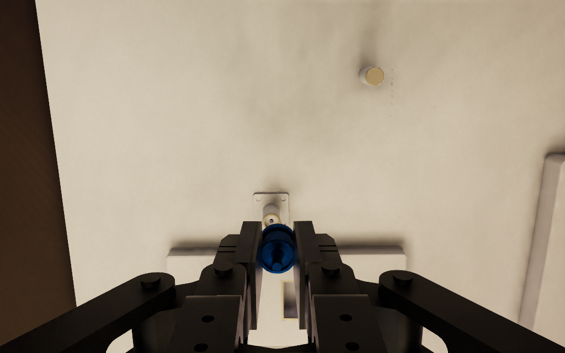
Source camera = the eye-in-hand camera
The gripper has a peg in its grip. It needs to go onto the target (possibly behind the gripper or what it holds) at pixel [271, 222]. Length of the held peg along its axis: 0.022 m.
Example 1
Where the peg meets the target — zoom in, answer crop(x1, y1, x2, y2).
crop(220, 170, 330, 280)
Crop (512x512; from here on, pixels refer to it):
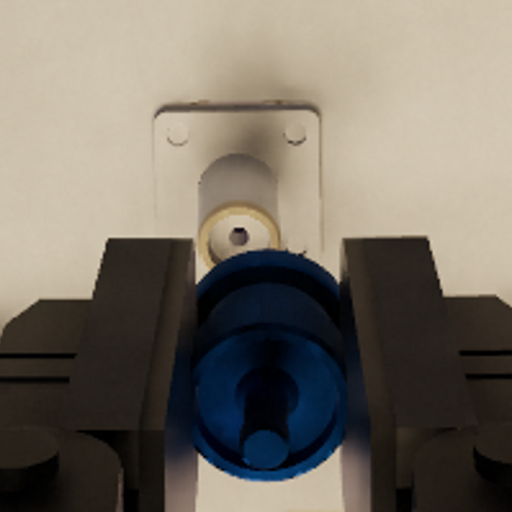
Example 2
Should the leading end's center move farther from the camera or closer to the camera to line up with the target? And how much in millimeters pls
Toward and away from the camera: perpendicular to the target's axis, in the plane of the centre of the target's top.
Farther, 3 mm
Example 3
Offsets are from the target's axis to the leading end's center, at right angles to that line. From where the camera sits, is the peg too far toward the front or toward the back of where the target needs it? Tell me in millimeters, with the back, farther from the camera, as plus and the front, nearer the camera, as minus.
-3 mm
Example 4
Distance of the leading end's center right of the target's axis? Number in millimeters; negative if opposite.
3
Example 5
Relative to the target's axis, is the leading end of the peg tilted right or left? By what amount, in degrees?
Right, 0.5°
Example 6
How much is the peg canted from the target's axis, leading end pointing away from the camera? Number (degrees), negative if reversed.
-1.2
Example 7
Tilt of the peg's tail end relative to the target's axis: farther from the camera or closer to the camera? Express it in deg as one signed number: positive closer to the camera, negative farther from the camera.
-1.2
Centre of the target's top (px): (238, 245)
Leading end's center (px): (269, 322)
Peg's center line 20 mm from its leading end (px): (267, 435)
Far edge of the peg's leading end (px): (267, 399)
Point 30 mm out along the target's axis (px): (233, 377)
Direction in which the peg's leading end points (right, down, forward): [0.00, -0.28, 0.96]
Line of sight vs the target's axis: 21.1°
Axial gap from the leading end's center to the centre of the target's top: 26 mm
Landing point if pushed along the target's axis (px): (269, 214)
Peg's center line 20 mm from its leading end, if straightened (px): (269, 430)
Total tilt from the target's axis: 1.3°
